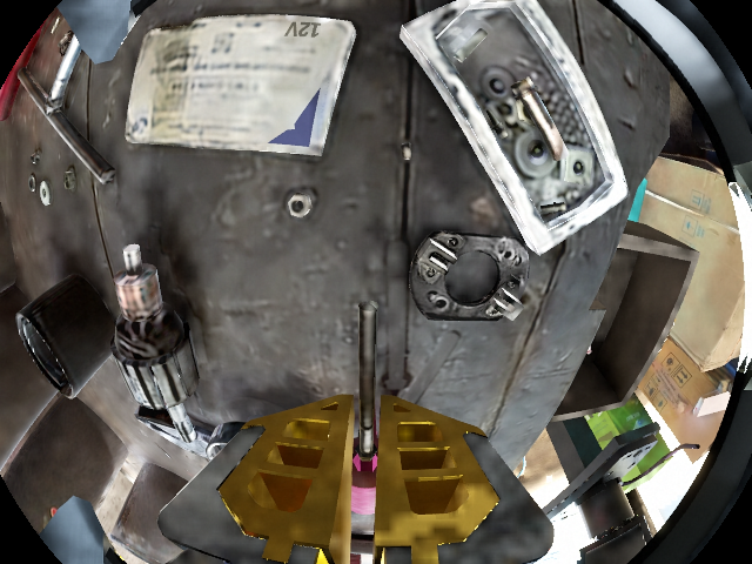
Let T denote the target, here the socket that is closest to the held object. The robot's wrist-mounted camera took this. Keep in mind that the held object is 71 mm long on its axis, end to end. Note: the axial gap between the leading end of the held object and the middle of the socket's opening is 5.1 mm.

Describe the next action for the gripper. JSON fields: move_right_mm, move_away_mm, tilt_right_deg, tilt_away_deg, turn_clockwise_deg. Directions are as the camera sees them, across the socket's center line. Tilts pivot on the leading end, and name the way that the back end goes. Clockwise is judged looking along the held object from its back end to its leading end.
{"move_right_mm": -0.1, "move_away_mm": -0.3, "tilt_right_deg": 0, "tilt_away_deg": 0, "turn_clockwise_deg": 0}
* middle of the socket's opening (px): (366, 461)
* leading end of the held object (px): (366, 454)
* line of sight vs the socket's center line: 28°
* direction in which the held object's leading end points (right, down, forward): [-0.03, 0.89, 0.45]
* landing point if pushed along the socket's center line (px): (366, 460)
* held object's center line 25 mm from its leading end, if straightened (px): (366, 418)
